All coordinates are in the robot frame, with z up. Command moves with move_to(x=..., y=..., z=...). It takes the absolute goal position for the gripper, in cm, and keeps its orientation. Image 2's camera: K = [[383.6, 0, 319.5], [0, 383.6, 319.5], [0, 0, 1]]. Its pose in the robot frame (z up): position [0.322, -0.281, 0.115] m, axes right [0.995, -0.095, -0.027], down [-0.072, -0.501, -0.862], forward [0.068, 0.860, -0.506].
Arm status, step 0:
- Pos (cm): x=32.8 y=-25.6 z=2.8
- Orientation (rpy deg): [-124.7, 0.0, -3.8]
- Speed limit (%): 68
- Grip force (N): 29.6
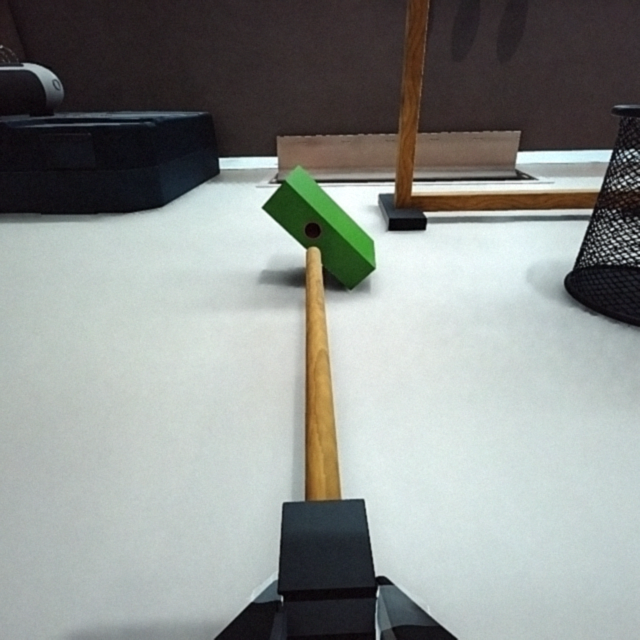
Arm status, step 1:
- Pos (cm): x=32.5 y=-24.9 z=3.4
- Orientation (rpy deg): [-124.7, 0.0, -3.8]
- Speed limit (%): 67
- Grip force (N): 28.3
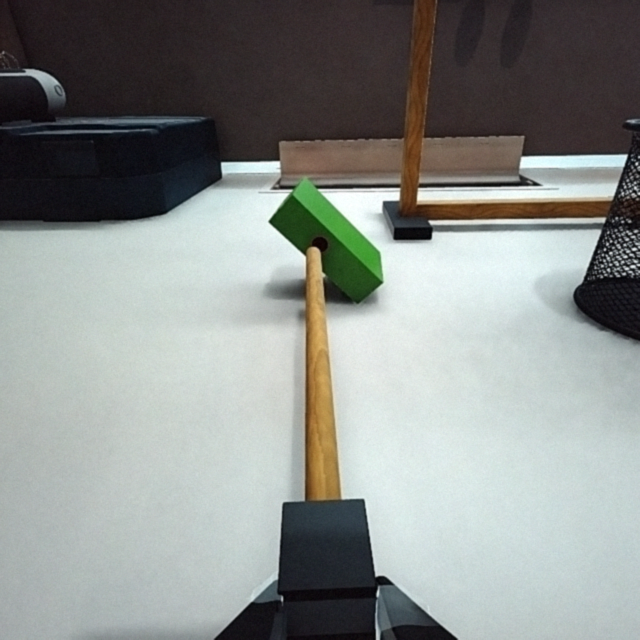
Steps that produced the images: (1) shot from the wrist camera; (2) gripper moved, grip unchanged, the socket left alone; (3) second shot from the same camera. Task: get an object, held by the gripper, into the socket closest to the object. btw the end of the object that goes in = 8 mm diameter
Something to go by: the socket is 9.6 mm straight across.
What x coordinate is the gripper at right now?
32.5

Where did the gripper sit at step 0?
x=32.8 y=-25.6 z=2.8

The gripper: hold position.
move_to(x=32.5, y=-24.9, z=3.4)

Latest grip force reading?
28.3 N
